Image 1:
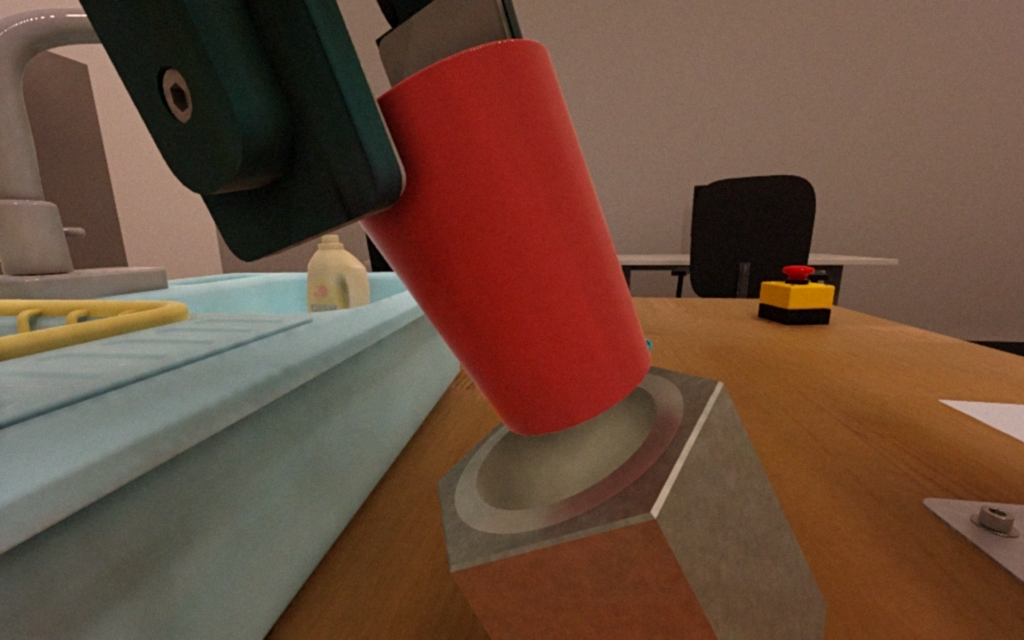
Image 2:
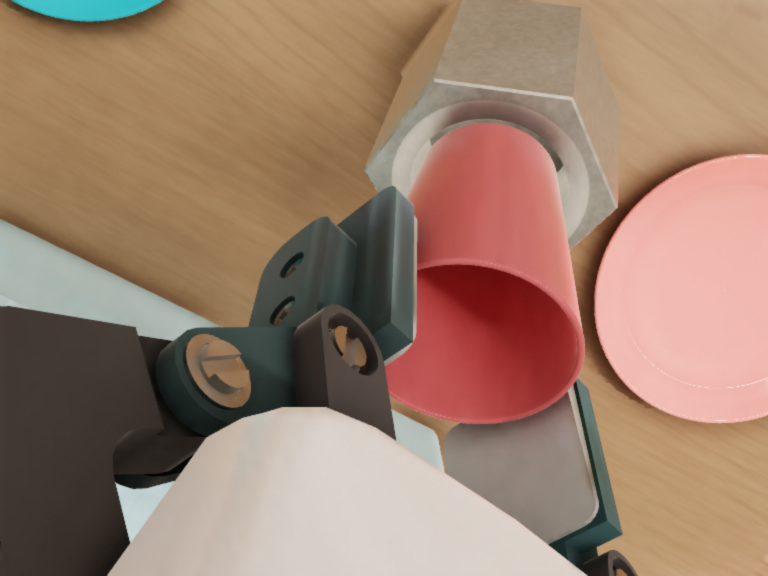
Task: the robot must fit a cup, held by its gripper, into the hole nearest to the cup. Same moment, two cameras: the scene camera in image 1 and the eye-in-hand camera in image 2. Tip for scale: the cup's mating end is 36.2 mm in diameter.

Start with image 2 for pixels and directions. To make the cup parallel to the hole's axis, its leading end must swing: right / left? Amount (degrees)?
Right, 2.8 degrees
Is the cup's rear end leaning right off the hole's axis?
Yes
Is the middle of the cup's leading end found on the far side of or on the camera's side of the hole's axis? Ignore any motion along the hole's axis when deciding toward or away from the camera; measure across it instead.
Camera's side
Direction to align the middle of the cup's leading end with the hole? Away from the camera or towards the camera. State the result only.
Away
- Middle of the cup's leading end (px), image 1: (574, 384)
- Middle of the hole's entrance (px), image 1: (561, 437)
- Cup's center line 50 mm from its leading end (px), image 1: (448, 141)
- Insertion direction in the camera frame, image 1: [0.47, 0.87, 0.14]
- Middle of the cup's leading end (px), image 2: (487, 182)
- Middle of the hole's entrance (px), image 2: (487, 189)
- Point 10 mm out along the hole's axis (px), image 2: (482, 213)
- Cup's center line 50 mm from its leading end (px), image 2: (467, 336)
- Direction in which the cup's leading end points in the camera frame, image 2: [0.16, -0.66, 0.74]
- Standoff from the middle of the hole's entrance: 7.6 mm
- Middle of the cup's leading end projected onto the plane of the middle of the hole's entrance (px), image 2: (491, 164)
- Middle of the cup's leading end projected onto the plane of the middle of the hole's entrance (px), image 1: (591, 417)
